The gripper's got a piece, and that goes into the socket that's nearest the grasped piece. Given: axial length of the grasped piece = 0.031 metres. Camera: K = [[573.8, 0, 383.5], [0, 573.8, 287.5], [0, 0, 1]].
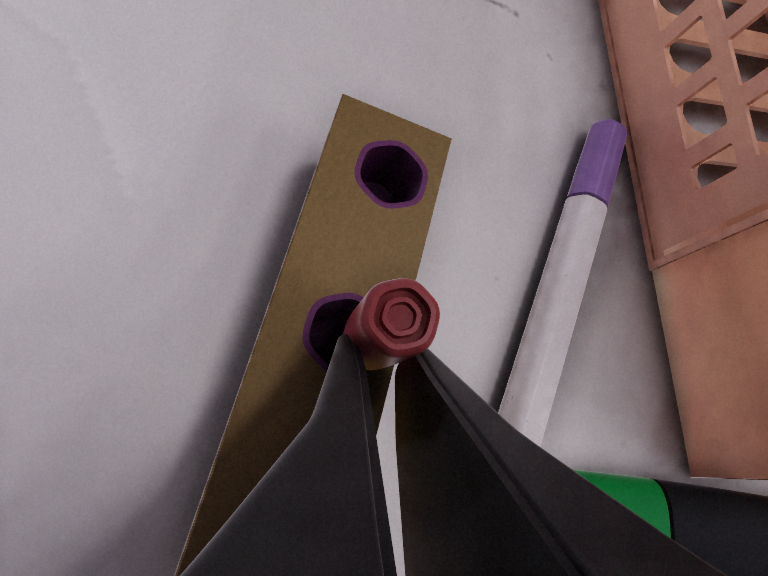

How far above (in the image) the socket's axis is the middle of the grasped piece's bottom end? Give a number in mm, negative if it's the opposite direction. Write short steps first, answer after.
Leading end at x=374, y=338, socket at x=345, y=333
Gap along the axis ≈ 2.4 mm
Pushed straight in, it lands at x=370, y=340
Its miss has a component of 5.5 px toward the bottom of the picture
Scale that way ≈ 4.94 px/mm
Offset = 5.5 / 4.94 = 1.1 mm
Final answer: -1.1
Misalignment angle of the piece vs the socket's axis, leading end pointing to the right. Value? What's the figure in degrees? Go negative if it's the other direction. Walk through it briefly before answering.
Leading end at x=374, y=338
30 mm back along its center line: x=401, y=316
If it were straight, that would be at x=427, y=297
The difference has a component of 25.3 px to the left
At about 6.48 px/mm, that's 25.3 / 6.48 = 3.9 mm
Its back end leans asin(3.9 / 30) = 7° that way, so its leading end points to the right
Final answer: +7
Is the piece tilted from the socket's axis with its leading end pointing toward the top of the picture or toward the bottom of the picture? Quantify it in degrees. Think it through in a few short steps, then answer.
Leading end at x=374, y=338
30 mm back along its center line: x=401, y=316
If it were straight, that would be at x=427, y=297
The difference has a component of 19.6 px toward the bottom of the picture
At about 6.6 px/mm, that's 19.6 / 6.6 = 3.0 mm
Its back end leans asin(3.0 / 30) = 6° that way, so its leading end points toward the top of the picture
Final answer: Up, 6°
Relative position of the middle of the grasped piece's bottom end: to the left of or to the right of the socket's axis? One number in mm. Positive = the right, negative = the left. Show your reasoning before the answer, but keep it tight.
Leading end at x=374, y=338, socket at x=345, y=333
Gap along the axis ≈ 2.4 mm
Pushed straight in, it lands at x=370, y=340
Its miss has a component of 25.4 px to the right
Scale that way ≈ 4.9 px/mm
Offset = 25.4 / 4.9 = 5.2 mm
Final answer: +5.2
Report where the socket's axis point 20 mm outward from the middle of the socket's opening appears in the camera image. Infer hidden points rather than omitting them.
x=371, y=308
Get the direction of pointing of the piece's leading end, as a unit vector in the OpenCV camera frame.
[-0.15, 0.19, 0.97]
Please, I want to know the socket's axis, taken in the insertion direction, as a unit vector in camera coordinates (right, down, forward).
[-0.28, 0.28, 0.92]
